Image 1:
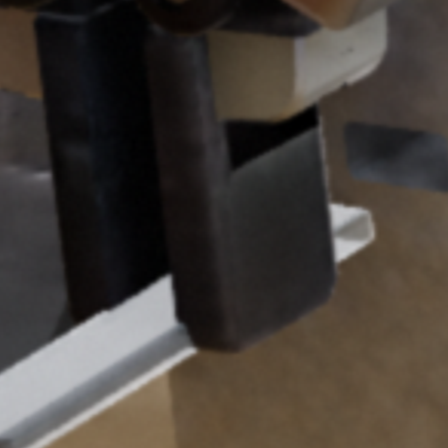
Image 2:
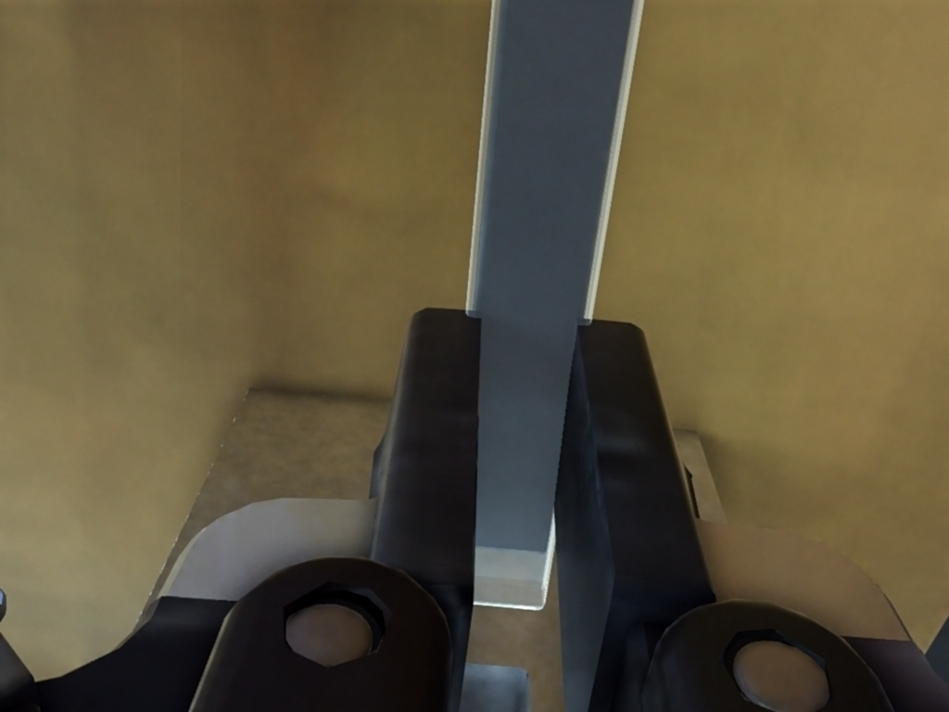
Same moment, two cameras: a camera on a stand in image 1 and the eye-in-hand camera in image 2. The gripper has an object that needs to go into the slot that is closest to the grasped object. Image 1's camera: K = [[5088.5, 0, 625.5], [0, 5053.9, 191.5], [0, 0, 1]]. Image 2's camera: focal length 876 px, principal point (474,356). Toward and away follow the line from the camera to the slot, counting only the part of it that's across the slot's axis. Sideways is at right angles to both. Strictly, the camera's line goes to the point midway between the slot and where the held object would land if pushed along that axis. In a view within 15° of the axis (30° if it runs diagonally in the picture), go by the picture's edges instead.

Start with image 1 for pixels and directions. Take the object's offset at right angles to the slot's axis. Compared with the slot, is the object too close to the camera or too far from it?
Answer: Too far

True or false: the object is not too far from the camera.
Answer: False

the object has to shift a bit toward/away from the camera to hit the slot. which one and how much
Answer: toward, 3.6 mm

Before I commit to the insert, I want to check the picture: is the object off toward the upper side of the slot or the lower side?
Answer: It's off toward the lower side in the picture.

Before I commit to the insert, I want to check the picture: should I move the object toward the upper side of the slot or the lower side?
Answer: Move it toward the upper side in the picture.
